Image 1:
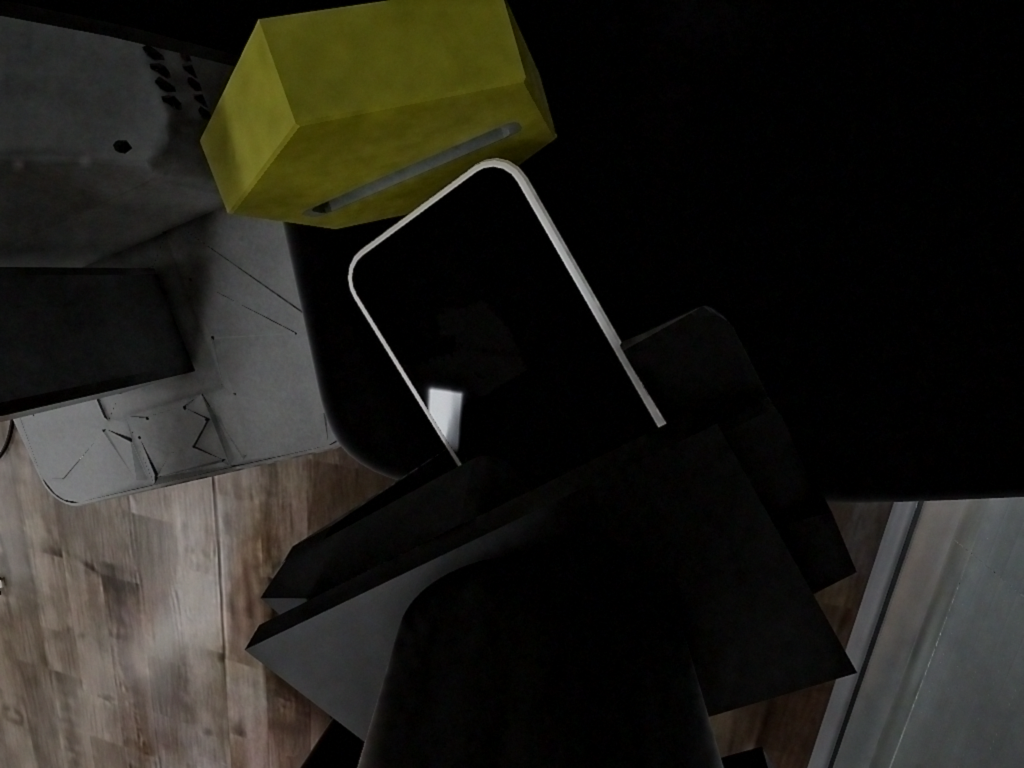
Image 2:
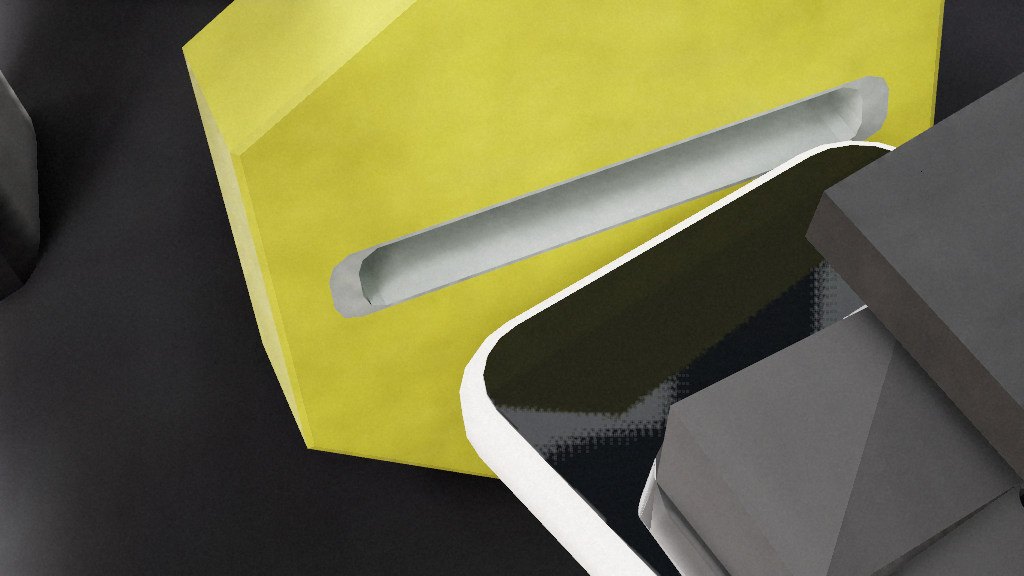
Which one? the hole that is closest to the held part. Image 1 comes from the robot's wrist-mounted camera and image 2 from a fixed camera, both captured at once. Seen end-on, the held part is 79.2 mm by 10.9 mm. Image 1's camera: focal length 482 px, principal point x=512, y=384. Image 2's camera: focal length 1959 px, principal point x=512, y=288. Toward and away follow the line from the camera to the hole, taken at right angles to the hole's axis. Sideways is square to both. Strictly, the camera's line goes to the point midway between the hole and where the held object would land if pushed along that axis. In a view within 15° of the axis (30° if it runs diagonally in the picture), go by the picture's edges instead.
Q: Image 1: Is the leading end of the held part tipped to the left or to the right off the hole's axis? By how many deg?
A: 13° left
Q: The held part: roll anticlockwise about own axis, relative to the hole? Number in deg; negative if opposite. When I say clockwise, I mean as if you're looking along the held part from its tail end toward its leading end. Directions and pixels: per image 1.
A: -1
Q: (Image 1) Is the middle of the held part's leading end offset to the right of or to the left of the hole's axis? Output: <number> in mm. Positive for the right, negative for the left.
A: 0
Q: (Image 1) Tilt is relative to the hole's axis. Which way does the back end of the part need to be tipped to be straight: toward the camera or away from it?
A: The back end needs to be tipped away from the camera.
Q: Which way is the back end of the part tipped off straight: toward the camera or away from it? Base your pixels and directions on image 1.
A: The back end is tipped toward the camera.
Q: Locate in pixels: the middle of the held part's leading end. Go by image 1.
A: x=418, y=209
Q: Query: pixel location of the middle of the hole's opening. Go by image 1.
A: x=406, y=173
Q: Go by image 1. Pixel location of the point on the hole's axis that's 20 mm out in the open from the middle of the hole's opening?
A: x=424, y=228
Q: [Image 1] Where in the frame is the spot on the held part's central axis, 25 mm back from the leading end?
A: x=453, y=269
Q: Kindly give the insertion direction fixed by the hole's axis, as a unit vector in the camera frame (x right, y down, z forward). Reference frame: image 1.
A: [-0.30, -0.94, -0.15]
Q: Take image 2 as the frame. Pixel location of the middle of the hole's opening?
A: x=618, y=194
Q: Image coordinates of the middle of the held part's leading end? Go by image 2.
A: x=655, y=253
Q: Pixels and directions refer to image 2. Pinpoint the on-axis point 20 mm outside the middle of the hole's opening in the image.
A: x=677, y=283
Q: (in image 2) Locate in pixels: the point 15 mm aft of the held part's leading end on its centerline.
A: x=723, y=313
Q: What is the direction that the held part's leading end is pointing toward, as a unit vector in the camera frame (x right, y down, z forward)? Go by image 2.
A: [-0.58, -0.56, 0.59]
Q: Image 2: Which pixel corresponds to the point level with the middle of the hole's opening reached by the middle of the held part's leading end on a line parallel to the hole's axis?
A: x=617, y=196
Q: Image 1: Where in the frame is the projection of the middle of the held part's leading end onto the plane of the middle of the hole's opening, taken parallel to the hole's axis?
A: x=406, y=174
